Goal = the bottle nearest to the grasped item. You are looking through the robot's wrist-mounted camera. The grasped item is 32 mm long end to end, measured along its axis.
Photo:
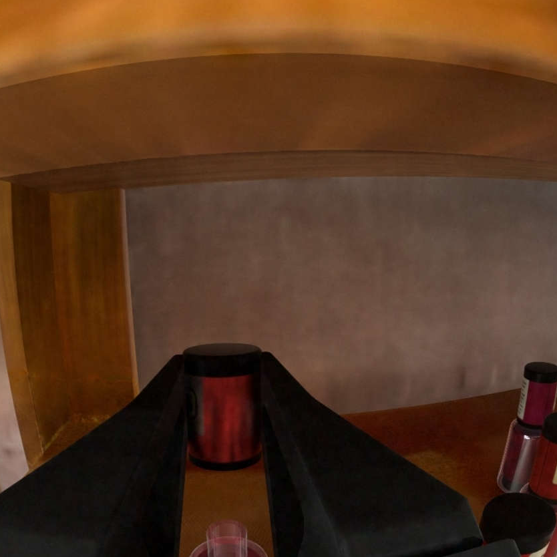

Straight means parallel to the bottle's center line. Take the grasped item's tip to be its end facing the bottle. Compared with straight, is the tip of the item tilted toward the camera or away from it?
The tip is tilted 5° toward the camera.
